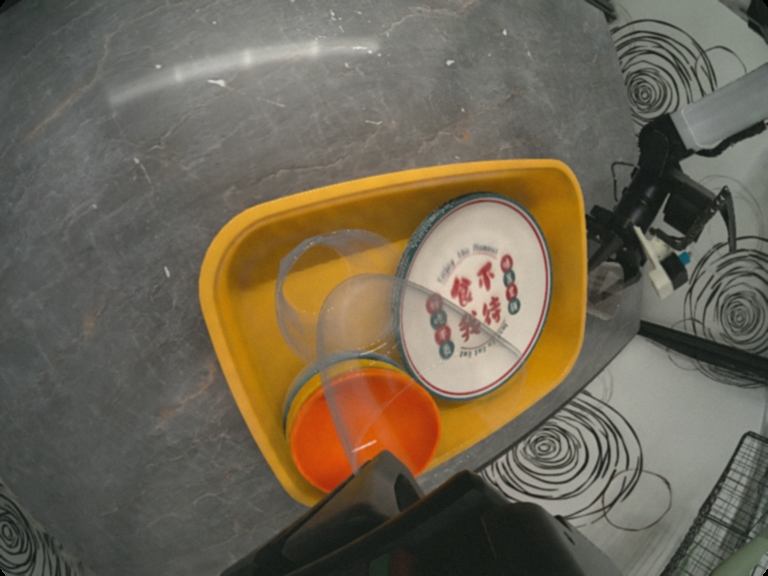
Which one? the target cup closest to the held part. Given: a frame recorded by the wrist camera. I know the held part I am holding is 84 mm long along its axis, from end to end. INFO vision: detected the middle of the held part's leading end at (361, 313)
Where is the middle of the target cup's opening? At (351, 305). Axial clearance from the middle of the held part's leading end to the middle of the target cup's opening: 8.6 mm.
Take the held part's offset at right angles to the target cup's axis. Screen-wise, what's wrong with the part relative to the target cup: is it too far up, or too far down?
It's too far down on the screen.

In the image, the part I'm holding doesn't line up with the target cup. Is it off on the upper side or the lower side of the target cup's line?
lower

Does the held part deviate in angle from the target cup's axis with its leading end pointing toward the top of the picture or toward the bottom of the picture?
up

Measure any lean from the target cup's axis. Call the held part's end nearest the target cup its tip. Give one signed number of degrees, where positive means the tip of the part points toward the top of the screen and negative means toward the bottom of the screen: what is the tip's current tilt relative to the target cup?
15
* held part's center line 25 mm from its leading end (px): (380, 339)
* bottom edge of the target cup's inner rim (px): (353, 369)
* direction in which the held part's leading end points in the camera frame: [-0.42, -0.44, 0.80]
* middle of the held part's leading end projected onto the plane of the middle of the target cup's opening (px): (355, 309)
